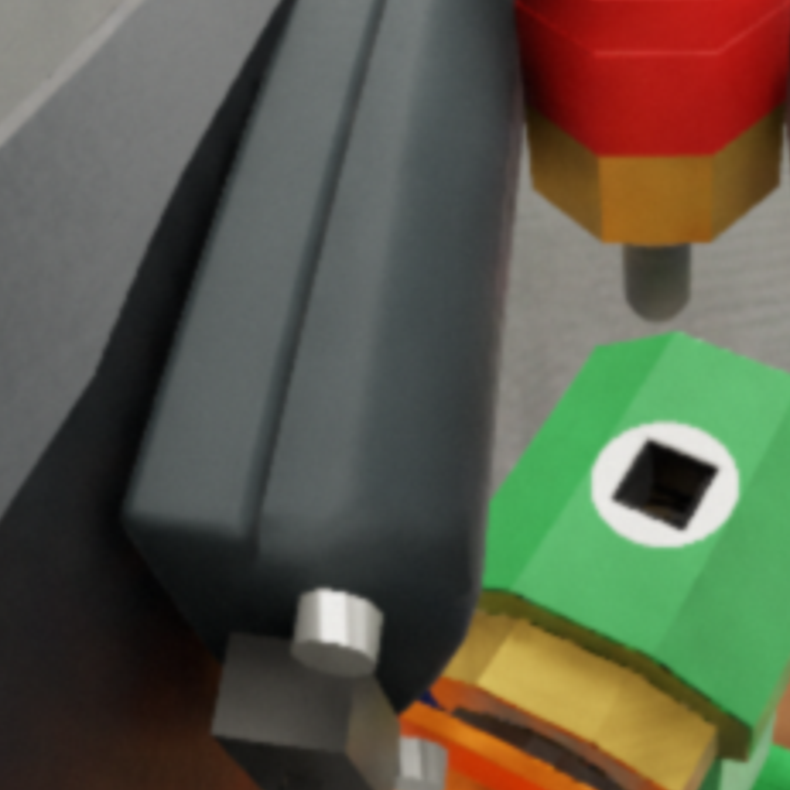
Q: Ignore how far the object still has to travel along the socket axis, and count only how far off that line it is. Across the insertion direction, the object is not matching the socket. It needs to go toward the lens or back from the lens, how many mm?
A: Toward the lens, 2.9 mm.
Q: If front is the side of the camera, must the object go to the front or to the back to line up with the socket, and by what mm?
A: To the front, 2.9 mm.
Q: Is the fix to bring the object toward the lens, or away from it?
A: Toward the lens, 2.9 mm.
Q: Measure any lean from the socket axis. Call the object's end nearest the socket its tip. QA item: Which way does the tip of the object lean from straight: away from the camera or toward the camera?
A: The tip leans 2° toward the camera.
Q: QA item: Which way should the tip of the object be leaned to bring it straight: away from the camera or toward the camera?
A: The tip should be leaned 2° away from the camera.
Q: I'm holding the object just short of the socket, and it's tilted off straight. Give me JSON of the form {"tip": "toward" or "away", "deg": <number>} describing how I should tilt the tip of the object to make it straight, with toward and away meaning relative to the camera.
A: {"tip": "away", "deg": 2}
